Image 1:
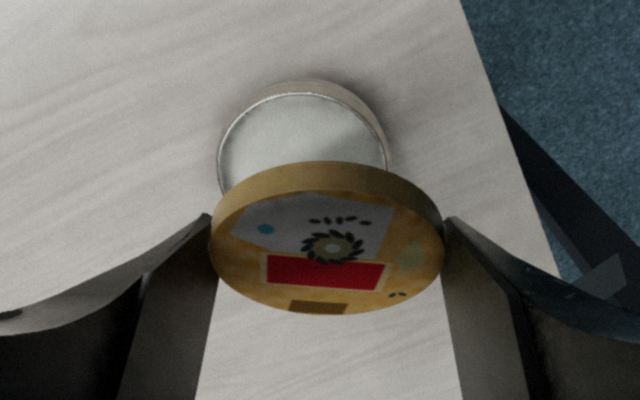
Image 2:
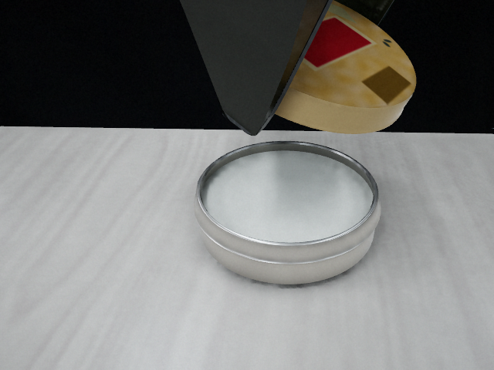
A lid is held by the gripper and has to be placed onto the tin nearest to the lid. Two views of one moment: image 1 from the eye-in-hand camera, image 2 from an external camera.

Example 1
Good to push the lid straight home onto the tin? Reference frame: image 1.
Not yet. Tilt the lid's tail end 2.5° left and 22.3° closer to the camera, pivoting on its leading end. Shift the lid 11 mm left. Then slide it straight on.
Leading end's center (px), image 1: x=326, y=238
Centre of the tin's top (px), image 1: x=301, y=175
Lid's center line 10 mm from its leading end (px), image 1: x=326, y=267
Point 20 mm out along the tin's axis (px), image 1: x=297, y=200
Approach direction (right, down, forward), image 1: [0.04, -0.48, 0.88]
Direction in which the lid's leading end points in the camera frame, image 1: [0.03, -0.78, 0.63]
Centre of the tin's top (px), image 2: x=285, y=183
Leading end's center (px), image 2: x=305, y=61
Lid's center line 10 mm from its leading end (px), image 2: x=317, y=34
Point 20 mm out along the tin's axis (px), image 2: x=286, y=135
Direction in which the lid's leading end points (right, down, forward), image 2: [-0.29, 0.65, 0.70]
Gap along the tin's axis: 43 mm
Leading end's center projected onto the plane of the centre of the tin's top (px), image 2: x=300, y=170
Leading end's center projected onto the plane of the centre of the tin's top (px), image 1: x=329, y=177
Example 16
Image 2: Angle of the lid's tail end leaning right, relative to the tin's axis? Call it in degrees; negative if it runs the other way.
20.0
